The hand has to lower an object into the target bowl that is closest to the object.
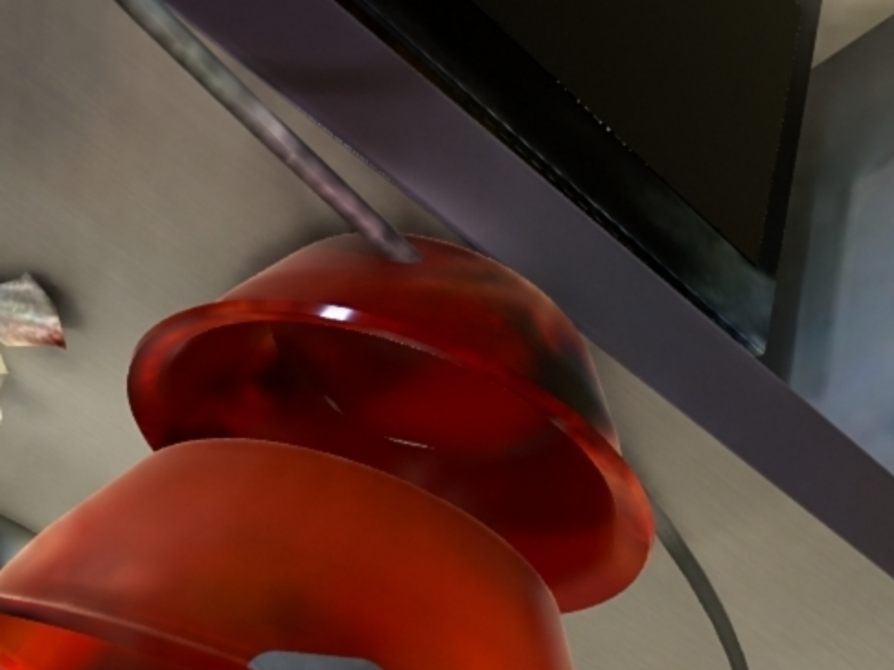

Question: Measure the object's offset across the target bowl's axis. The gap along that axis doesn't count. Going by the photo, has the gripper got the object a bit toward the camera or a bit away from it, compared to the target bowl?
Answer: A bit toward the camera, 28 mm.
